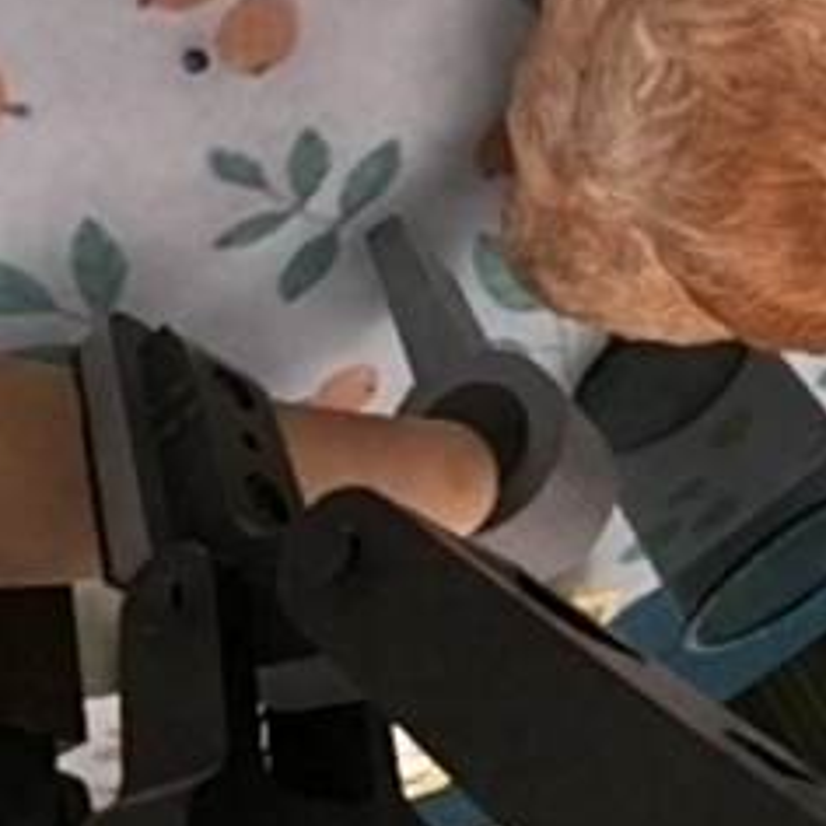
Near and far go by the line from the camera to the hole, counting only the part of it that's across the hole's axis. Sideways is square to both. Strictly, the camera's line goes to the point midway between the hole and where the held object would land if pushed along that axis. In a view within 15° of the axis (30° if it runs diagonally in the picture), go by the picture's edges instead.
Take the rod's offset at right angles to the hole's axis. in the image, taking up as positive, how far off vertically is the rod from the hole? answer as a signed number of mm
-11 mm

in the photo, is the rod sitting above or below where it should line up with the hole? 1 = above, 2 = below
2

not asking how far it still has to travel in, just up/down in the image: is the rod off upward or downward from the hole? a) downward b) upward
a

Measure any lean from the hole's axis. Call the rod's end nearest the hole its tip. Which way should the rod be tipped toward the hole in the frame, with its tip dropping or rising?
dropping

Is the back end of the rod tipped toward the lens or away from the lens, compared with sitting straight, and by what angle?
Toward the lens, 16°

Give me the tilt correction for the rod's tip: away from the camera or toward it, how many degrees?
Toward the camera, 16°

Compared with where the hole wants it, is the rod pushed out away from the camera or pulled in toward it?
Pulled in
